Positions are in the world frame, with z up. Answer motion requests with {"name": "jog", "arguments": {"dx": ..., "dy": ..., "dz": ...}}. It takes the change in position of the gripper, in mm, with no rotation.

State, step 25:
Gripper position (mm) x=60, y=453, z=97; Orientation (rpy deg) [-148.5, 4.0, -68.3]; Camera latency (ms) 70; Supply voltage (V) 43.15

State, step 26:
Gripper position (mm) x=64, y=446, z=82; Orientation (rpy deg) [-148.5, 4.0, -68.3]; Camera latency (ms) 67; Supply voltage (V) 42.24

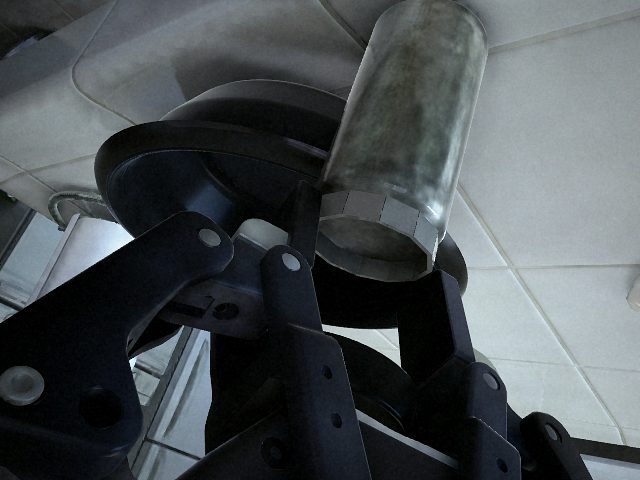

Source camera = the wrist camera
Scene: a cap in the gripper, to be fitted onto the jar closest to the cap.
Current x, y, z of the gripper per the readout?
x=64, y=446, z=82
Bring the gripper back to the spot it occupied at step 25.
{"name": "jog", "arguments": {"dx": -4, "dy": 7, "dz": 15}}
